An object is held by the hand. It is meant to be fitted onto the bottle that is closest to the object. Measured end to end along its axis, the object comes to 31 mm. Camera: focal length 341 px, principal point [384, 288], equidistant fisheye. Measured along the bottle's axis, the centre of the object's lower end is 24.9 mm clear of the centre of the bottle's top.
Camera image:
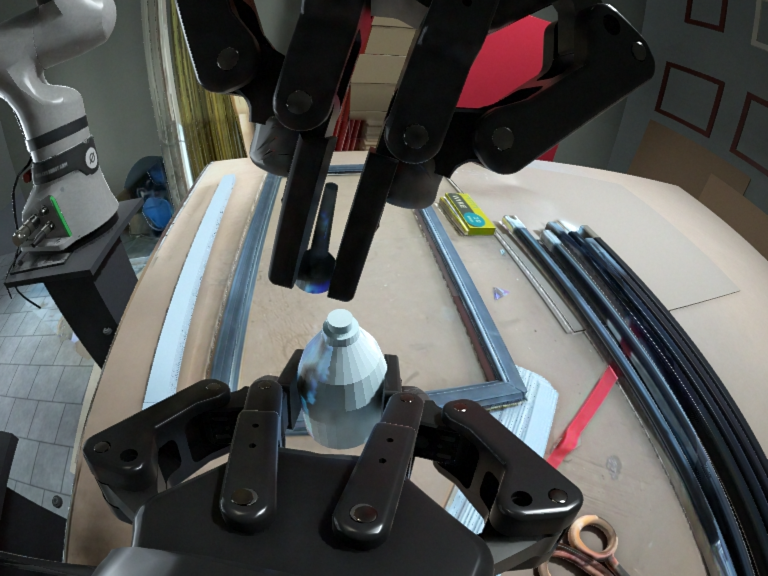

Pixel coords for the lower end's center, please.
[314, 275]

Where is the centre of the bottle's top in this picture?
[340, 317]

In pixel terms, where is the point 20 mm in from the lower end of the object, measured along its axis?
[324, 222]

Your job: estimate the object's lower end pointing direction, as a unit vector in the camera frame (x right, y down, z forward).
[-0.26, 0.62, 0.74]

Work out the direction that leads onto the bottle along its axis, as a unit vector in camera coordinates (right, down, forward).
[-0.06, 0.75, 0.65]

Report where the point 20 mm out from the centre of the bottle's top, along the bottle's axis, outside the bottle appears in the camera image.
[338, 273]

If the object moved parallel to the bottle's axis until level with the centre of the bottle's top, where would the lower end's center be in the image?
[320, 333]

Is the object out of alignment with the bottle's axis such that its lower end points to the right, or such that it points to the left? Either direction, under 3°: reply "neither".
Left

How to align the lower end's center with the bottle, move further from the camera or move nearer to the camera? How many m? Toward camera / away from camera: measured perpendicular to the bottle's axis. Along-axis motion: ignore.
0.0069 m further

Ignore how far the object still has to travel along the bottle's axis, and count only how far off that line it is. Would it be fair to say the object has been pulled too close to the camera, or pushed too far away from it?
pulled

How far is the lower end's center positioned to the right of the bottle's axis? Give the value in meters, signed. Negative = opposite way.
-0.0071

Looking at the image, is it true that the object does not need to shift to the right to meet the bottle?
No

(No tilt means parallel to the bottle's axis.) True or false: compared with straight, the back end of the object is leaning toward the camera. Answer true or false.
true

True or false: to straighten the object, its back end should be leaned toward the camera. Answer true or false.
false
